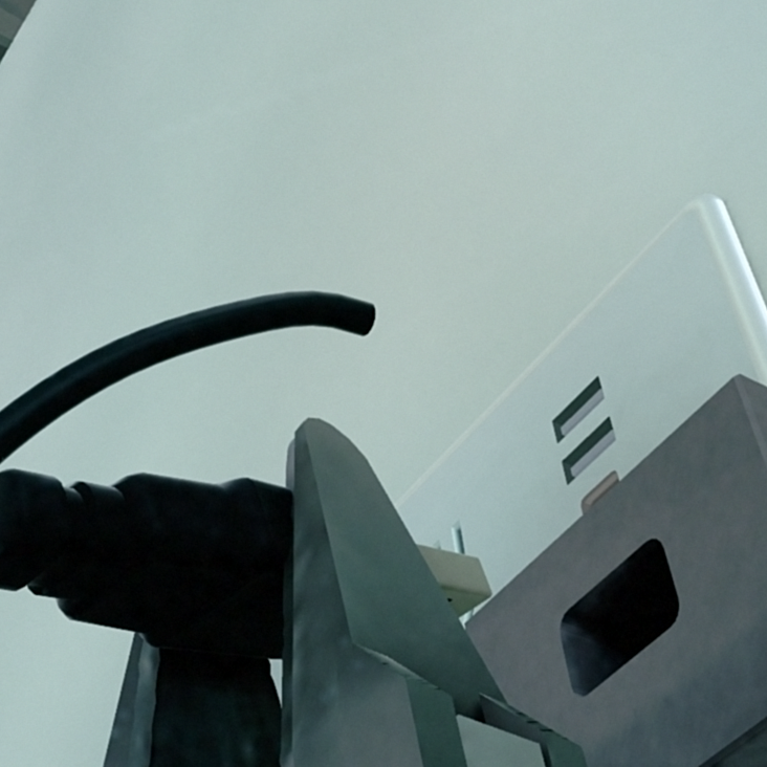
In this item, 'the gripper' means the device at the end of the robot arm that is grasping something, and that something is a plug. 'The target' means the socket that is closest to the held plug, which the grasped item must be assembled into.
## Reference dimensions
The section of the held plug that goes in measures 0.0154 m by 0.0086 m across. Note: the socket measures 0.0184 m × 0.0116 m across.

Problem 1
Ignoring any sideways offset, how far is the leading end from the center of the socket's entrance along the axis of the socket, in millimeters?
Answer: 26.5 mm
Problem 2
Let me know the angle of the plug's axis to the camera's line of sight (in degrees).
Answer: 38
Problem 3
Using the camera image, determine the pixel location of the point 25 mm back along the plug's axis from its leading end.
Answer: x=265, y=574
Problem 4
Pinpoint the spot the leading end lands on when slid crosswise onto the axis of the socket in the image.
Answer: x=423, y=551
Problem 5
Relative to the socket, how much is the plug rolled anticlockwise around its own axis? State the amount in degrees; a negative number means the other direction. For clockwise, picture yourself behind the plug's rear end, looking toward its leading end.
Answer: -2
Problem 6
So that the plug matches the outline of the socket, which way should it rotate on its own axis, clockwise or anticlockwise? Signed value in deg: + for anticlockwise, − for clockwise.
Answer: 2
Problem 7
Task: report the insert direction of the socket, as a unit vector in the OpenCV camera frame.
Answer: [0.81, 0.35, 0.47]
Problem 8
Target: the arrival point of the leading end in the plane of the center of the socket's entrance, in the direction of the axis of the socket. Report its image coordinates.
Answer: x=641, y=670
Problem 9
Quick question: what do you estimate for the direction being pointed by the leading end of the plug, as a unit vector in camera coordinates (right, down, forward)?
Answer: [0.61, 0.24, 0.76]
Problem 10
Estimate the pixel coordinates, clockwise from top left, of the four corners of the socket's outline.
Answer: x=556, y=619, x=658, y=530, x=683, y=616, x=575, y=704
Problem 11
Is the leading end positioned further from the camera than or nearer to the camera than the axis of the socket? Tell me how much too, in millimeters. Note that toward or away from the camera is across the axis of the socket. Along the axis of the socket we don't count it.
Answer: 6.7 mm nearer
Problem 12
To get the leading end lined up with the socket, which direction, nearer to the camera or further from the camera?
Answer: further
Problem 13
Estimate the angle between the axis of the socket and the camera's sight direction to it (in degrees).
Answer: 52
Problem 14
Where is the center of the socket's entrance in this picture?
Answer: x=616, y=618
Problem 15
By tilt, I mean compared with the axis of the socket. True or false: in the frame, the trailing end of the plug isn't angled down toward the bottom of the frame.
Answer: False
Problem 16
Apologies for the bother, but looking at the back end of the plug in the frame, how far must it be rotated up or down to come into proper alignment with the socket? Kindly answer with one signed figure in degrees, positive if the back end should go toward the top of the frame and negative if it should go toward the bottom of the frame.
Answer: +5°
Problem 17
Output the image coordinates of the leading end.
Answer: x=441, y=605
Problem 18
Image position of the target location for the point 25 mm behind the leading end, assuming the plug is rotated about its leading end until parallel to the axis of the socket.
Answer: x=219, y=532
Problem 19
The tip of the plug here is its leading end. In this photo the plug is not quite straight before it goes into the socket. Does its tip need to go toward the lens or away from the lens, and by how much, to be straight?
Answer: Toward the lens, 21°
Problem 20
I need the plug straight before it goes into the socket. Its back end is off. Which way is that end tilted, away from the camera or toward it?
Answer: Toward the camera.
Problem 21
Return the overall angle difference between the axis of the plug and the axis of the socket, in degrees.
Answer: 21
